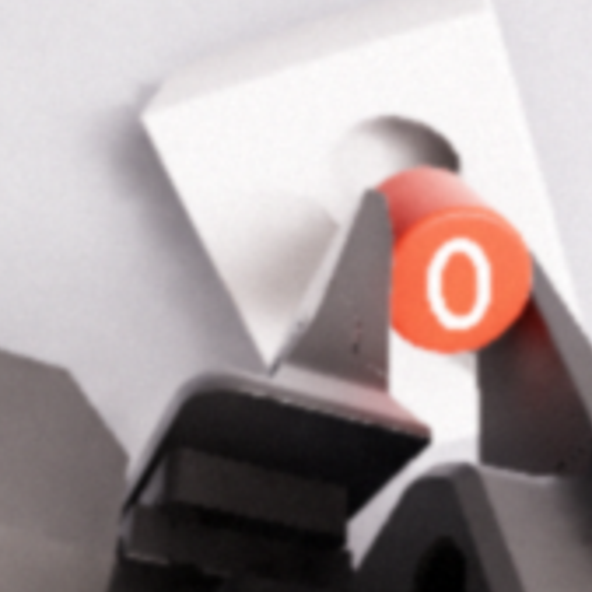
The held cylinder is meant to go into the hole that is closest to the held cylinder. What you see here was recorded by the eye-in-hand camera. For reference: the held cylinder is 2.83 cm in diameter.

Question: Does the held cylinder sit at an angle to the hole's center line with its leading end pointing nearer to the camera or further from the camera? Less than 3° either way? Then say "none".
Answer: further

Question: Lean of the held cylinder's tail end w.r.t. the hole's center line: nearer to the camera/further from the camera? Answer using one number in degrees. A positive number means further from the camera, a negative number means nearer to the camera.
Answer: -13

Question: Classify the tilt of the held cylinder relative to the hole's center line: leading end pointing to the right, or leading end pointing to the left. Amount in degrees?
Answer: left, 16°

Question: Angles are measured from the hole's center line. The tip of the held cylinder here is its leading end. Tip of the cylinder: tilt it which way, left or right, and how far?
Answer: 16° to the right

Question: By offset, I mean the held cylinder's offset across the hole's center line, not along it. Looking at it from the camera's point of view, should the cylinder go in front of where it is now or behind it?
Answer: front

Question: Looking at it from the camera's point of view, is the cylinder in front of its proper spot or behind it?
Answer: behind
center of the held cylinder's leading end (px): (417, 232)
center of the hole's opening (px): (391, 182)
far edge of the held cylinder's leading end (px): (416, 296)
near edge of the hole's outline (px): (396, 115)
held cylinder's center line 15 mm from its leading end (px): (438, 258)
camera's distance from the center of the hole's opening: 19.9 cm
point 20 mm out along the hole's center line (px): (385, 231)
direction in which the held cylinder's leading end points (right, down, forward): [-0.29, -0.36, 0.89]
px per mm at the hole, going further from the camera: 4.1
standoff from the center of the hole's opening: 13.8 mm
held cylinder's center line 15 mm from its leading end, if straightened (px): (415, 273)
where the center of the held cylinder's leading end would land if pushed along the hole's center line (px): (419, 199)
